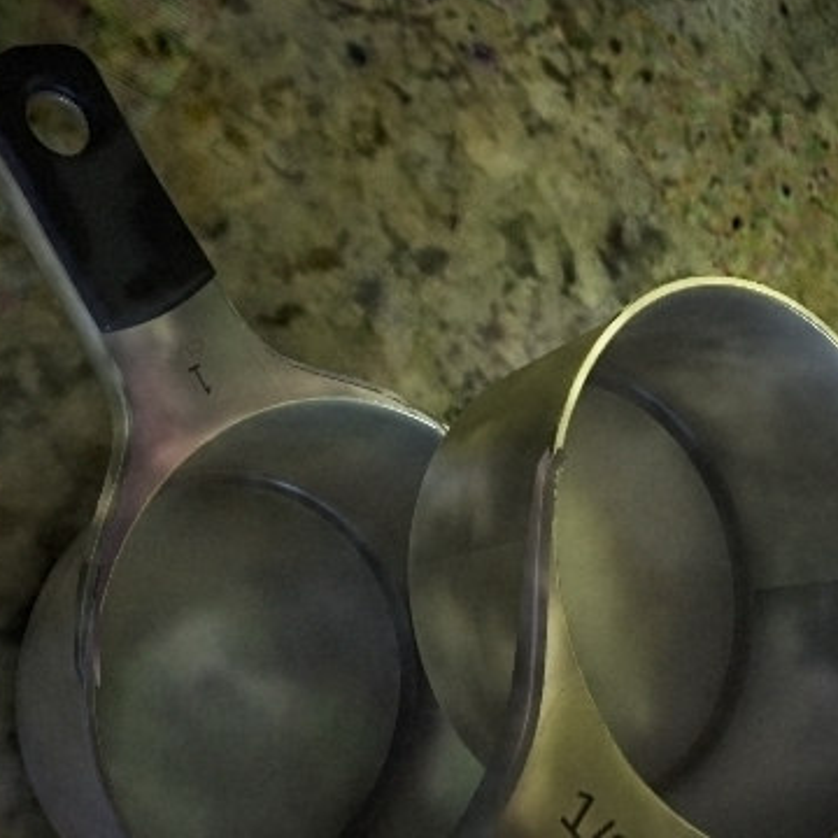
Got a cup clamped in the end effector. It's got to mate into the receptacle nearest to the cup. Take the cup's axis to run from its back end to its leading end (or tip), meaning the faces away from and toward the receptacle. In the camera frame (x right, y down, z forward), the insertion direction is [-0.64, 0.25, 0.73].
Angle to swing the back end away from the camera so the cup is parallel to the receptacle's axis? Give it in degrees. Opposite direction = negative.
1
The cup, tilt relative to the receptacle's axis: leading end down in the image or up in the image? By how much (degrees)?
1° up
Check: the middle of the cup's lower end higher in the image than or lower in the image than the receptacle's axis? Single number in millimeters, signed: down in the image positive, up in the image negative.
-6
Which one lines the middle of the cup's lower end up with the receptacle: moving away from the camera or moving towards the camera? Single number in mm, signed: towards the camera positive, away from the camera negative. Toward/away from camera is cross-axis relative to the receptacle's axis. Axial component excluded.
17
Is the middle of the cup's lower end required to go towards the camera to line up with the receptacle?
yes
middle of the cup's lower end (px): (590, 581)
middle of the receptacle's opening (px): (364, 659)
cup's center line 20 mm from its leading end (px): (689, 566)
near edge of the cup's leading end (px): (404, 608)
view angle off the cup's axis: 41°
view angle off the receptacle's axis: 32°
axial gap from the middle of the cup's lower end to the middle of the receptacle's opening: 36 mm
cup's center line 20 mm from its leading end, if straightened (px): (690, 563)
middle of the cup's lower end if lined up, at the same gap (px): (505, 640)
